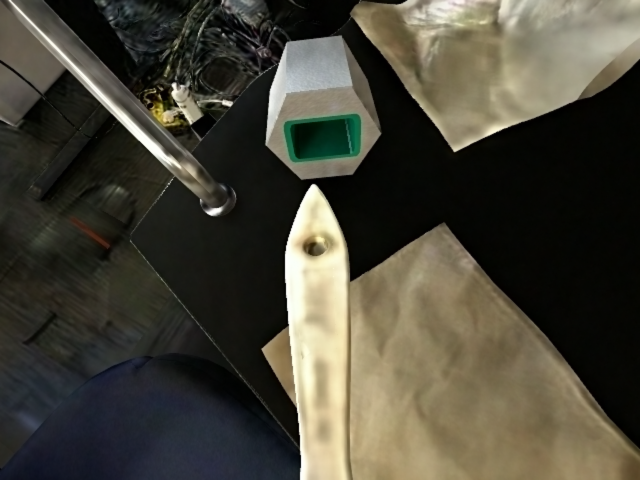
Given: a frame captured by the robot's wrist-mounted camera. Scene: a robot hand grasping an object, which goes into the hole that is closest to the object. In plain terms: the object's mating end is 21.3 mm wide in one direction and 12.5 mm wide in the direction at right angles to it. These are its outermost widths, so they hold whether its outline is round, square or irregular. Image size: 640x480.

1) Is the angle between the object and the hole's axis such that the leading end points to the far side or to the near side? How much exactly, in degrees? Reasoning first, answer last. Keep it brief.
Leading end at (315, 193)
50 mm back along its center line: (321, 311)
If it were straight, that would be at (321, 310)
The difference has a component of 1.4 px to the far side
At about 1.31 px/mm, that's 1.4 / 1.31 = 1.1 mm
Its tail end leans asin(1.1 / 50) = 1° that way, so its leading end points to the near side
=> 1° to the near side
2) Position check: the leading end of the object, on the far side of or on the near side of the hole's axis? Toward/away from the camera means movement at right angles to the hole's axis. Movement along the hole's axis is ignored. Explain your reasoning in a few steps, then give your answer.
Leading end at (315, 193), hole at (323, 139)
Gap along the axis ≈ 21.6 mm
Pushed straight in, it lands at (312, 158)
Its miss has a component of 18.0 px to the far side
Scale that way ≈ 1.91 px/mm
Offset = 18.0 / 1.91 = 9.4 mm
=> Far side
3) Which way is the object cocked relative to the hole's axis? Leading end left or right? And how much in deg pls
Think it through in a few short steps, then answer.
Leading end at (315, 193)
50 mm back along its center line: (321, 311)
If it were straight, that would be at (321, 310)
The difference has a component of 0.8 px left
At about 3.23 px/mm, that's 0.8 / 3.23 = 0.2 mm
Its tail end leans asin(0.2 / 50) = 0° that way
=> 0°
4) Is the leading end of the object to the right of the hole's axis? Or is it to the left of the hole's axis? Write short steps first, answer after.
Leading end at (315, 193), hole at (323, 139)
Gap along the axis ≈ 21.6 mm
Pushed straight in, it lands at (312, 158)
Its miss has a component of 11.9 px left
Scale that way ≈ 2.32 px/mm
Offset = 11.9 / 2.32 = 5.1 mm
=> Left
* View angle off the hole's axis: 36°
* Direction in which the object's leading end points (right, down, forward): [-0.05, -0.82, 0.57]
